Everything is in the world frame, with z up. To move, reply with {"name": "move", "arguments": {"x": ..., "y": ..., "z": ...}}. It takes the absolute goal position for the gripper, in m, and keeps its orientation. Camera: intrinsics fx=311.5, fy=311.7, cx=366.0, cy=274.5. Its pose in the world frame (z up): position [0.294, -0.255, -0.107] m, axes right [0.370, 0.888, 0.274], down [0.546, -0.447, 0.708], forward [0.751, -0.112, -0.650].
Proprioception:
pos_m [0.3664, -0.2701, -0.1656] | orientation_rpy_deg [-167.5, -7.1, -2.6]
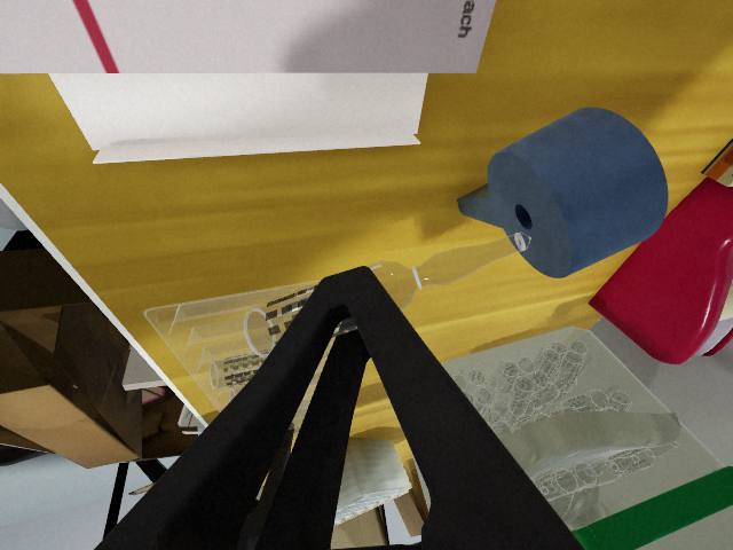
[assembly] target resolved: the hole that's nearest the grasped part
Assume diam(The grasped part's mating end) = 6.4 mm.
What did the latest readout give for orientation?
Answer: [-167.5, -7.1, -2.6]
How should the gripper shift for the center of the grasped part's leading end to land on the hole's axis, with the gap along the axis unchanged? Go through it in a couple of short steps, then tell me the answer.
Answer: Now at [0.3664, -0.2701, -0.1656]
Move by [0.0018, 0.0000, -0.0088]
x: 0.3664 + 0.0018 = 0.3682
y: -0.2701 + 0.0000 = -0.2701
z: -0.1656 - 0.0088 = -0.1744
So: {"name": "move", "arguments": {"x": 0.3682, "y": -0.2701, "z": -0.1744}}
